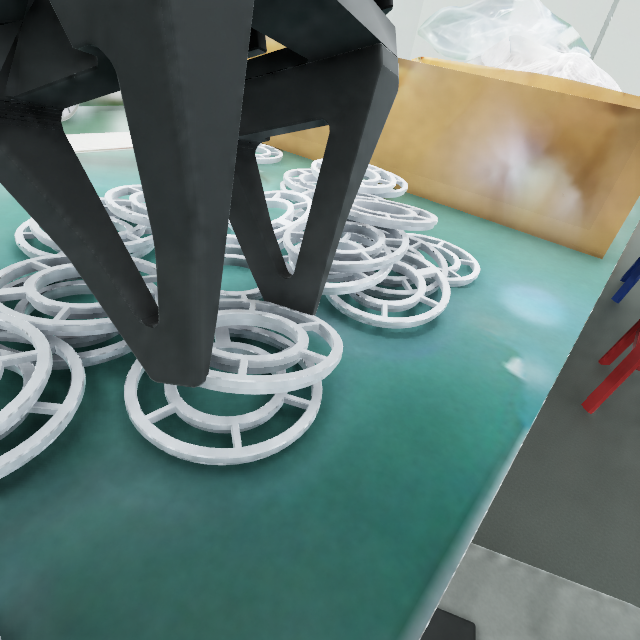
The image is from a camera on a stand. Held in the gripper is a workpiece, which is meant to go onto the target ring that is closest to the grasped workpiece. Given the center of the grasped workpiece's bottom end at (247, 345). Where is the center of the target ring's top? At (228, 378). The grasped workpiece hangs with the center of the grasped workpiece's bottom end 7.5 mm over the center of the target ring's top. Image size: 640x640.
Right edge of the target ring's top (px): (322, 381)
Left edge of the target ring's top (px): (126, 374)
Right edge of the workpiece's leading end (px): (335, 351)
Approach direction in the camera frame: [-0.16, 0.82, 0.55]
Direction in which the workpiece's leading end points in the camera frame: [-0.14, 0.92, 0.36]
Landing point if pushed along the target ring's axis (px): (245, 366)
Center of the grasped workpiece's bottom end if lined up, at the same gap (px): (229, 356)
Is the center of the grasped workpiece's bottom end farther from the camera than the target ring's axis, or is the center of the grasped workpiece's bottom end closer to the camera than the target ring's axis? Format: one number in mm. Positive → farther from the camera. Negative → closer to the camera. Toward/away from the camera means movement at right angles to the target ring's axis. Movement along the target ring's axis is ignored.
5.1
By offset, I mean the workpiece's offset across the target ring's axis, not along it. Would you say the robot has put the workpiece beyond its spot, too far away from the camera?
Yes
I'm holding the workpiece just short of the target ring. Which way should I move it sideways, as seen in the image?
Left.
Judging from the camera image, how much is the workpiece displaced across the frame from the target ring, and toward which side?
4.5 mm toward the right
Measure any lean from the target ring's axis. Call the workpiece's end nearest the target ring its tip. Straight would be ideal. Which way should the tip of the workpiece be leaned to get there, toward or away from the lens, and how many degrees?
Away from the lens, 12°
